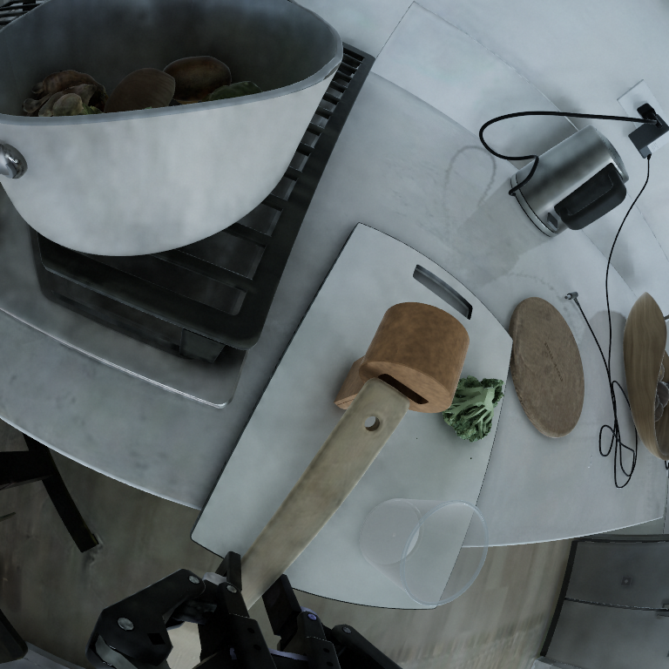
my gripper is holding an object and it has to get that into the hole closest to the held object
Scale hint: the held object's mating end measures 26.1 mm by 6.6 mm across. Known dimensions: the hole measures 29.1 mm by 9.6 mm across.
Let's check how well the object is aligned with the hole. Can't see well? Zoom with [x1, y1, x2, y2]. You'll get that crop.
[200, 300, 480, 580]
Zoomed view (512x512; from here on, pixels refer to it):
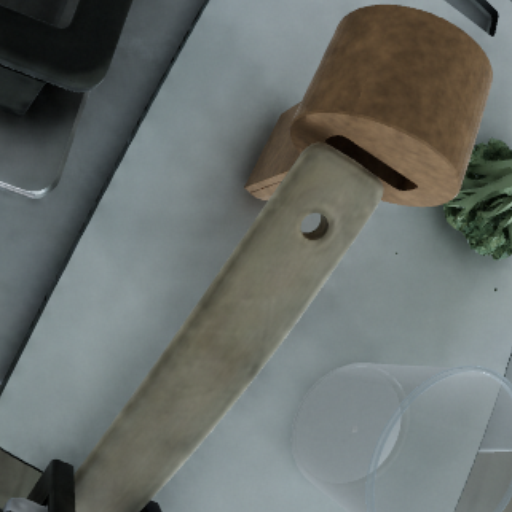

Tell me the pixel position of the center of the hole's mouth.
[372, 164]

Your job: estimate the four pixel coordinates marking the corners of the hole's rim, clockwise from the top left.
[321, 140], [340, 133], [421, 187], [400, 192]

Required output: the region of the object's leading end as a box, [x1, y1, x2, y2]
[320, 137, 385, 180]

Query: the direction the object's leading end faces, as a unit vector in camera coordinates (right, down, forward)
[0.56, -0.83, 0.06]

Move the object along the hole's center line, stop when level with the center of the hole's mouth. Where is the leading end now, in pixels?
[356, 152]

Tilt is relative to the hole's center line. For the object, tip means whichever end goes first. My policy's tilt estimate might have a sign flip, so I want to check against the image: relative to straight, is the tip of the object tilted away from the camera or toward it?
The tip is tilted toward the camera.

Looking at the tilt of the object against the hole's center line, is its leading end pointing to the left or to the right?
Right

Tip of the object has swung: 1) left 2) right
2

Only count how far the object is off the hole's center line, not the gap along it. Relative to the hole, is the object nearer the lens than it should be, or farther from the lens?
Nearer

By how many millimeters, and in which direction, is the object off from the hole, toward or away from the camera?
3.3 mm toward the camera
